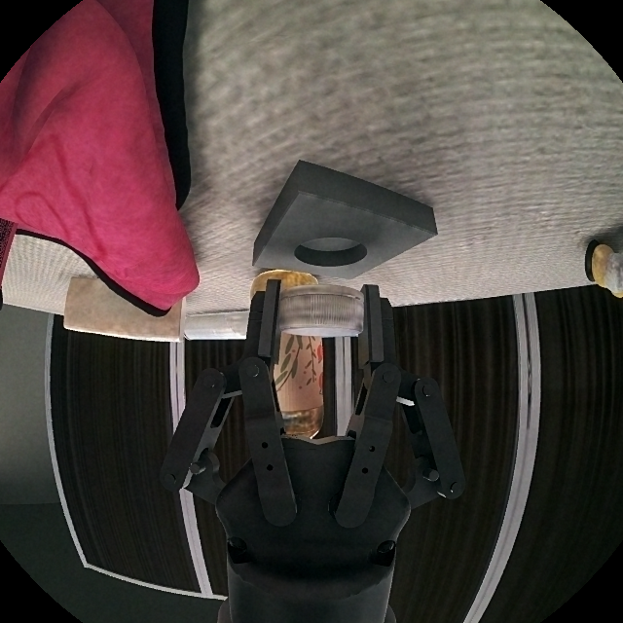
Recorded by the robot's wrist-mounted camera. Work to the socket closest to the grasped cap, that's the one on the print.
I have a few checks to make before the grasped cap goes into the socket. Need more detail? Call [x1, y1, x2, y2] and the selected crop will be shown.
[200, 120, 420, 340]
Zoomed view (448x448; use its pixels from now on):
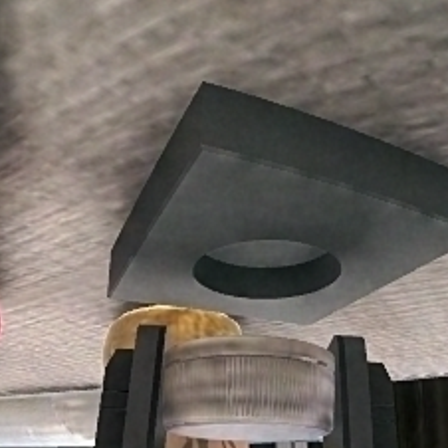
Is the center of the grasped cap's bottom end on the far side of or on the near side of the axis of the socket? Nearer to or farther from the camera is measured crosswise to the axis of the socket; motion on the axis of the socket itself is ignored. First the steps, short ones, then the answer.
Leading end at (249, 358), socket at (267, 273)
Gap along the axis ≈ 27.8 mm
Pushed straight in, it lands at (248, 251)
Its miss has a component of 21.7 px to the near side
Scale that way ≈ 1.56 px/mm
Offset = 21.7 / 1.56 = 13.9 mm
Answer: near side
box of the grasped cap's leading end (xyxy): [164, 334, 334, 376]
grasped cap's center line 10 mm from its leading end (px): (248, 400)
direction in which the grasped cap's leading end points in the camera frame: [0.02, -0.98, 0.18]
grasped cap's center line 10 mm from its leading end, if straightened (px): (249, 400)
